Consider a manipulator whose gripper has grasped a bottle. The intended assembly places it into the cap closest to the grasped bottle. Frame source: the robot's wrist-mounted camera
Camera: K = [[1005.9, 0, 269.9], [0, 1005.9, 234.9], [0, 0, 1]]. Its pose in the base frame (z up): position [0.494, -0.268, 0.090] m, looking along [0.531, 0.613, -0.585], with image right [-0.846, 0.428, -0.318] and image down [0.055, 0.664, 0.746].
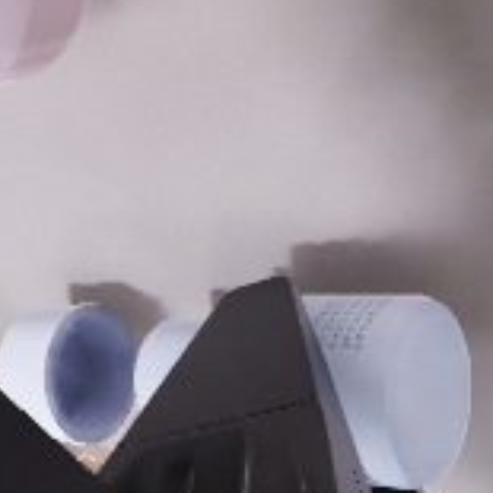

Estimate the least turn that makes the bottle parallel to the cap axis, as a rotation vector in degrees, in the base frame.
[0, -4, -2]

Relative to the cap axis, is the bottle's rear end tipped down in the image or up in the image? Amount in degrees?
Down, 2°

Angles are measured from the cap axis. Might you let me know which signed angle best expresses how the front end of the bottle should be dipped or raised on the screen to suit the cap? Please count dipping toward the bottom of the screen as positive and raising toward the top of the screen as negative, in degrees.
+2°

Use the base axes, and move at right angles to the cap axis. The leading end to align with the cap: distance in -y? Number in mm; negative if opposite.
0.0

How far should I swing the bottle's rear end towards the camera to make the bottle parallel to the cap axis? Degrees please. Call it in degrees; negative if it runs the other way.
-4

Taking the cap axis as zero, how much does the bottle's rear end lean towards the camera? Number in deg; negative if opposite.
4

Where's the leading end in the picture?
(174, 374)

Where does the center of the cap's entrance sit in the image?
(94, 373)

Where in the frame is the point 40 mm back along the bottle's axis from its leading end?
(382, 388)

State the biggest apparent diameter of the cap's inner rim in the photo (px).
120 px

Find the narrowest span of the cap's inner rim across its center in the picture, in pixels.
81 px

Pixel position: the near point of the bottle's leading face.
(134, 373)

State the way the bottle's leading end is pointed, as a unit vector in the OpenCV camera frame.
[-0.80, 0.03, 0.59]

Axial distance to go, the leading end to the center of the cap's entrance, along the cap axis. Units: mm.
17.8 mm

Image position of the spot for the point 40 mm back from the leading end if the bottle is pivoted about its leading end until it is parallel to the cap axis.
(391, 380)

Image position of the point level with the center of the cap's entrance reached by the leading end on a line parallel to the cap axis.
(94, 373)
